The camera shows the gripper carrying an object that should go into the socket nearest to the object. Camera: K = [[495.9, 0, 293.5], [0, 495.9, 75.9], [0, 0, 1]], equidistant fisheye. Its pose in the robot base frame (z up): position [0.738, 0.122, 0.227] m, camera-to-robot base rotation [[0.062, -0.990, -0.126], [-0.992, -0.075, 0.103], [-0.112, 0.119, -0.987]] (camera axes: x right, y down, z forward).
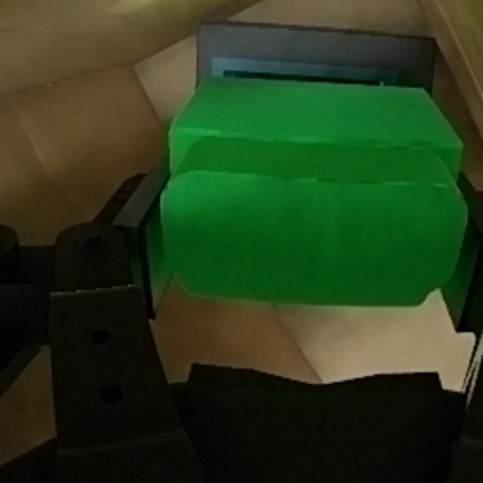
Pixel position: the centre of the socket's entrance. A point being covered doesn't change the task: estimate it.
(297, 150)

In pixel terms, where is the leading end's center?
(309, 177)

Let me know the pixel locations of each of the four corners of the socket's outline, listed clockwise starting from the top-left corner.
(223, 69), (383, 81), (368, 226), (219, 211)

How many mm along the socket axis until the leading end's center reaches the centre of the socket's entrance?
Unclear from this far: about 30 to 51 mm. A closer look would help.

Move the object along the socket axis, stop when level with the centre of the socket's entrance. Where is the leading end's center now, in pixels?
(319, 137)

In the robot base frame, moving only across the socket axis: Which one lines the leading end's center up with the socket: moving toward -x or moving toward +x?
-x

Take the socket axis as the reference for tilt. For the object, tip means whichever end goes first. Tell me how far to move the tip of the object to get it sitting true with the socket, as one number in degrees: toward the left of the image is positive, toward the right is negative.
-7°

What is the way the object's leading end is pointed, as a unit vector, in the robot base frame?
[0.15, 0.09, -0.98]

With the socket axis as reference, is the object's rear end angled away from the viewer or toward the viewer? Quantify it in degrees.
away, 7 deg

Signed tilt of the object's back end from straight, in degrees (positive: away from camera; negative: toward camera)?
+7°

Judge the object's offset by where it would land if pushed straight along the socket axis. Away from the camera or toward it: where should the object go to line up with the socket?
Away from it

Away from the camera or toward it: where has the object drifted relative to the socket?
Toward it

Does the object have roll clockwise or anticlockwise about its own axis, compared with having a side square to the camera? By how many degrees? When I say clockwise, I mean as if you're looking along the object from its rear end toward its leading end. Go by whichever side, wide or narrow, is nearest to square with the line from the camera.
clockwise, 3 deg

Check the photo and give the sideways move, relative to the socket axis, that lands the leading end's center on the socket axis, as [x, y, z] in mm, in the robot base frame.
[-6.0, 8.1, 0.0]
